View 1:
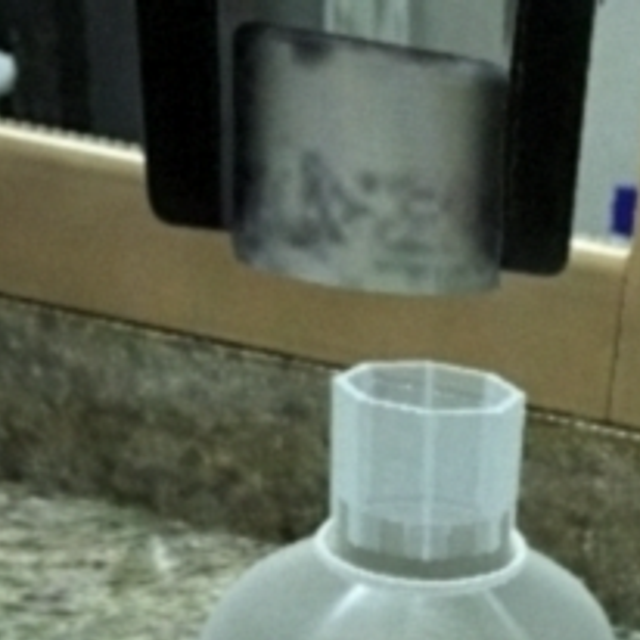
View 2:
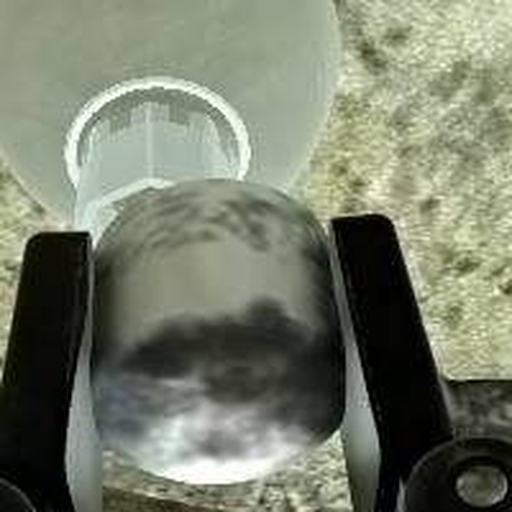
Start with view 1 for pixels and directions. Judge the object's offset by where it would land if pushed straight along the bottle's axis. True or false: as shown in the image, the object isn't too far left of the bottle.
False
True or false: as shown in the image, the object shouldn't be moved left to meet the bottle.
True
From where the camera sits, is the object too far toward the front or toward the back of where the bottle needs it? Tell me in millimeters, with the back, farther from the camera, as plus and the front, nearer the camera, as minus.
-7.2 mm
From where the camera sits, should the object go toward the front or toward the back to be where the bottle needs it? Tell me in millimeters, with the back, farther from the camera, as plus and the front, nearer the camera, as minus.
+7.2 mm
